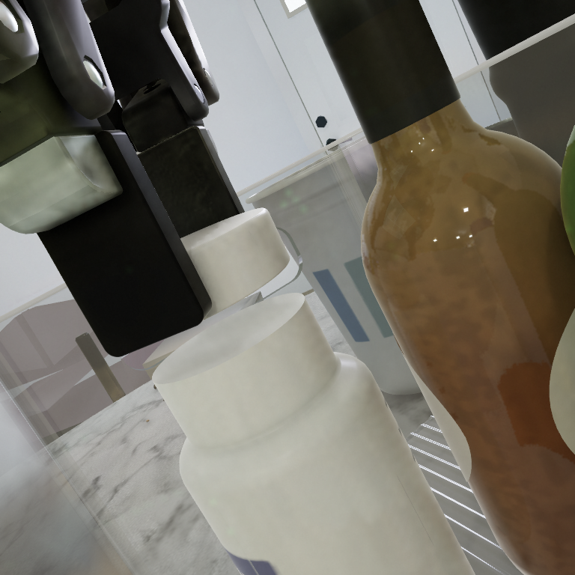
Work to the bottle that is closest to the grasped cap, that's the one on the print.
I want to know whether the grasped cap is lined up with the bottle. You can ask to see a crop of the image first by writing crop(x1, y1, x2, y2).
crop(50, 160, 380, 490)
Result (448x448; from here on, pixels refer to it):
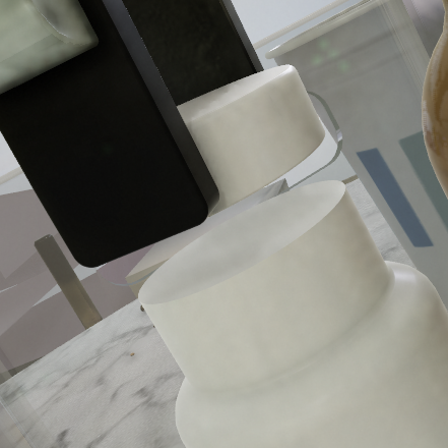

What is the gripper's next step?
Swing the grasped cap's rear end 3° left and 2° away from the camera, pivoting on its lower end. Shift the grasped cap 1.7 mm right and 1.8 mm toward the camera. Then push it straight on.

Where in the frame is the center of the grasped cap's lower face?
[204, 189]

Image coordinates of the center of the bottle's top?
[242, 236]

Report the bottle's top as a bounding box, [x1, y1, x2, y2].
[138, 178, 344, 303]

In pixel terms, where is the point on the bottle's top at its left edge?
[137, 296]

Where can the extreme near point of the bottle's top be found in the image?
[257, 262]

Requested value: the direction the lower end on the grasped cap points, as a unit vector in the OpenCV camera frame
[0.40, 0.89, 0.22]

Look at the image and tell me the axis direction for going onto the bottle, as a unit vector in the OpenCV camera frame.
[0.46, 0.87, 0.20]

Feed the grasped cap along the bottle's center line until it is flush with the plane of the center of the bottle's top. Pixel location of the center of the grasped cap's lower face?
[232, 239]

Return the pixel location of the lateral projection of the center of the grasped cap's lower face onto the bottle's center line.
[213, 185]
